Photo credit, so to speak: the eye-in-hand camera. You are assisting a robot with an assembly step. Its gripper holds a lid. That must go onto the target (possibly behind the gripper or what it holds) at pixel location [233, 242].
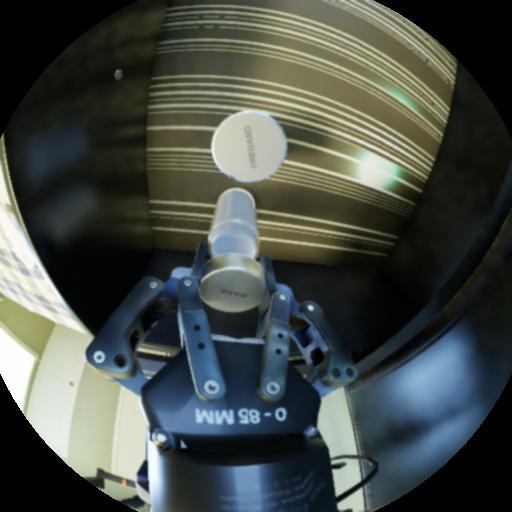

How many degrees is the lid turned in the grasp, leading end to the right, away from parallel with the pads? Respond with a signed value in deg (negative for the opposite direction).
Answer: 1
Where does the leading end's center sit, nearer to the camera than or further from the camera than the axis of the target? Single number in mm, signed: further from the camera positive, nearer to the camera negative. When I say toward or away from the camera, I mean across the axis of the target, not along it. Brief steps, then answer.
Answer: Leading end at [232, 278], target at [233, 242]
Gap along the axis ≈ 37.1 mm
Pushed straight on, it lands at [234, 245]
Its miss has a component of 3.0 px further from the camera
Scale that way ≈ 0.97 px/mm
Offset = 3.0 / 0.97 = 3.1 mm
Answer: 3.1
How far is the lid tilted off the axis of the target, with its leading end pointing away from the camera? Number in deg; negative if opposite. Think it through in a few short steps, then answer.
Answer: If it were straight, the lid would be seen about 46° from end-on
It's seen about 46° from end-on
Its rear end leans 46 - 46 = 0°
Answer: 0
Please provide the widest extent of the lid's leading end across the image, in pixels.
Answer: 64 px
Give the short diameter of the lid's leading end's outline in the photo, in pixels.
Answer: 45 px
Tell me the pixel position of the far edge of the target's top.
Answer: [232, 261]
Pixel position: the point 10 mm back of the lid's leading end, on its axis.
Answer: [232, 289]
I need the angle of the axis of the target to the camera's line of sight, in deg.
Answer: 36°
